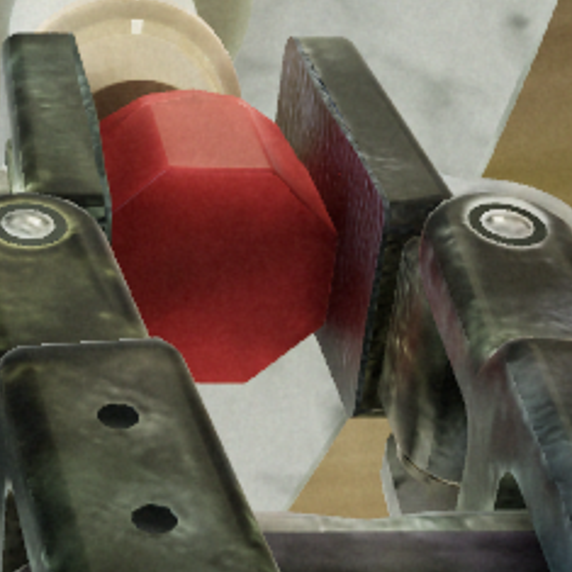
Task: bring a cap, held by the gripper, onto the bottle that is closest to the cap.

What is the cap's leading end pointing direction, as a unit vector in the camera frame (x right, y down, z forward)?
[-0.07, -0.45, 0.89]

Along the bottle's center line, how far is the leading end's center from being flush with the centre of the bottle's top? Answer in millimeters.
6 mm

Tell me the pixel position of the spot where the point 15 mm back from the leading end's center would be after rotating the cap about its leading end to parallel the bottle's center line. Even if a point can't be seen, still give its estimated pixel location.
(199, 253)

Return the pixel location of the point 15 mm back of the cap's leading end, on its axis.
(208, 282)

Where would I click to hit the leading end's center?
(180, 198)

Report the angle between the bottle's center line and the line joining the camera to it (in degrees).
19°

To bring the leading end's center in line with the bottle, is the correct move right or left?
left

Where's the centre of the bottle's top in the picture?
(138, 164)

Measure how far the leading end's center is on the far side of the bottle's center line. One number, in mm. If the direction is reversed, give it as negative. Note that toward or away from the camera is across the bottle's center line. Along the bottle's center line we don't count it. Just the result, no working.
+3

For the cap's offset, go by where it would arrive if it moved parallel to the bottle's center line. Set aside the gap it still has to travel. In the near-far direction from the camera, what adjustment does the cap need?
Move it nearer the camera.

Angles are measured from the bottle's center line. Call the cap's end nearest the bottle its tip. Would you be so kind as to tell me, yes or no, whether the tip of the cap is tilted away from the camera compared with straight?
No

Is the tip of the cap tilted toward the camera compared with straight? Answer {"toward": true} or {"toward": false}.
{"toward": true}

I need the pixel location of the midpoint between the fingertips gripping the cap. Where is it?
(166, 118)

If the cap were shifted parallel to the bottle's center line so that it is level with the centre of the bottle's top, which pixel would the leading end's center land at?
(174, 179)
